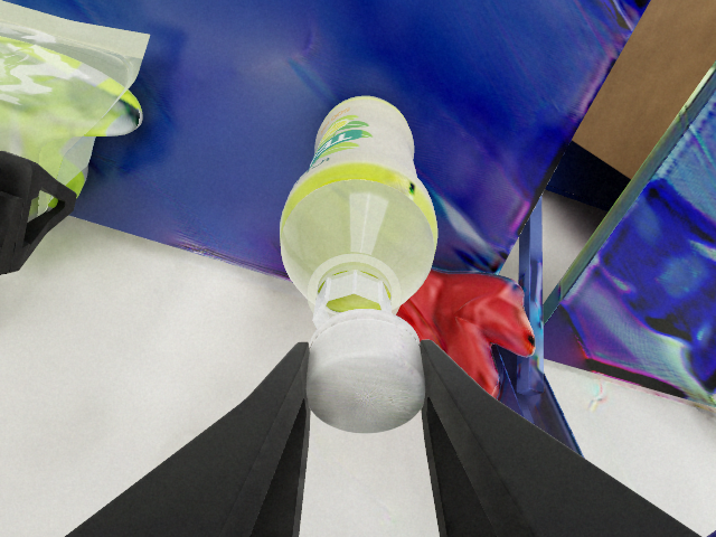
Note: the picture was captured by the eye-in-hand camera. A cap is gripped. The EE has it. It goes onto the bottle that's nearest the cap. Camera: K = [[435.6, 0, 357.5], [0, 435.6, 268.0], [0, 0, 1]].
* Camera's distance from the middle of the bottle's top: 13.6 cm
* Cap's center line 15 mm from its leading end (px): (365, 395)

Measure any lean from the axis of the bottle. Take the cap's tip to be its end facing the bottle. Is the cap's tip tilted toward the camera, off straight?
Yes.

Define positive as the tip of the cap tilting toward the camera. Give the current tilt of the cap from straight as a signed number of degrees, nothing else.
3
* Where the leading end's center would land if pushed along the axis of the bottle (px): (365, 317)
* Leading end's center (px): (365, 352)
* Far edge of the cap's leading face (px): (363, 389)
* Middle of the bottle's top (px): (352, 322)
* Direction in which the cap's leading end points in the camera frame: [0.01, -0.56, 0.83]
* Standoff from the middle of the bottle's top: 15 mm
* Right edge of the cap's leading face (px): (420, 352)

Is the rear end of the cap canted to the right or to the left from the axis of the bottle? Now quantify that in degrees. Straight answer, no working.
Right, 1 degree

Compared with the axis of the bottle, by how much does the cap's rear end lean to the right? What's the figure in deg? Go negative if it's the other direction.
+1
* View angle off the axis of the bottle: 38 degrees
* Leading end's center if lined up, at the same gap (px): (351, 357)

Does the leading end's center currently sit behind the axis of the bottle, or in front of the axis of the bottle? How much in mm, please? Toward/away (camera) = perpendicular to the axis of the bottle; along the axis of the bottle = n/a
In front, 2 mm

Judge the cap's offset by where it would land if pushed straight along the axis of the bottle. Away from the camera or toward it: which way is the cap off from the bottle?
toward
